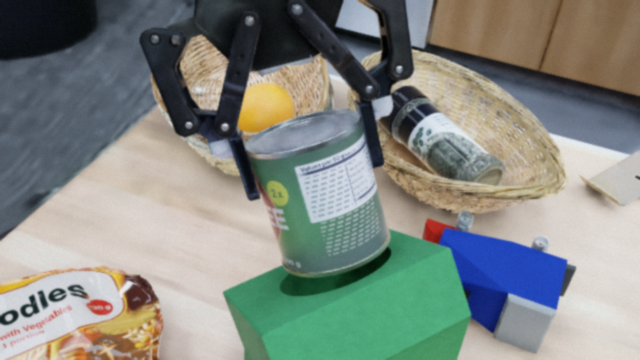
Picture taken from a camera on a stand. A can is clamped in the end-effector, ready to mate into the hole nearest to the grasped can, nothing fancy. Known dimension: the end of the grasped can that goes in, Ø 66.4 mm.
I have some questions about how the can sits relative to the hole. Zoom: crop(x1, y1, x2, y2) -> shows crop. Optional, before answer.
crop(190, 40, 500, 350)
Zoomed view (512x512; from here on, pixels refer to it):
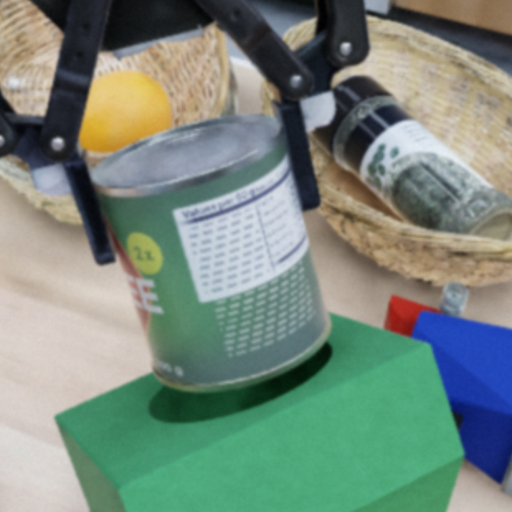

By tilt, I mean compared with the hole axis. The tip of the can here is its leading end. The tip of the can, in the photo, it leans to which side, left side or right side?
left

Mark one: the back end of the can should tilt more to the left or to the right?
left

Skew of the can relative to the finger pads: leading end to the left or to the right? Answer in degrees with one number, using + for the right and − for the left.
1

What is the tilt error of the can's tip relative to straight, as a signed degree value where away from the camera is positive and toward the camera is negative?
+9°

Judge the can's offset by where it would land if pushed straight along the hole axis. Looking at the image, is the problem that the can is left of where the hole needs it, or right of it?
It's right of it.

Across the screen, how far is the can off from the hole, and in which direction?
5 mm to the right
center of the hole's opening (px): (239, 377)
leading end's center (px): (241, 344)
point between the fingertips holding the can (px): (212, 249)
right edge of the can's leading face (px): (329, 317)
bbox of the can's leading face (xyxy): [152, 301, 330, 393]
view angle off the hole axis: 72°
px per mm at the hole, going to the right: 2.8
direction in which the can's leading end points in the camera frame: [0.26, 0.91, 0.33]
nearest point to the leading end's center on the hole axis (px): (230, 350)
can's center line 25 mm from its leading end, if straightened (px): (219, 280)
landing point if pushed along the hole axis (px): (250, 370)
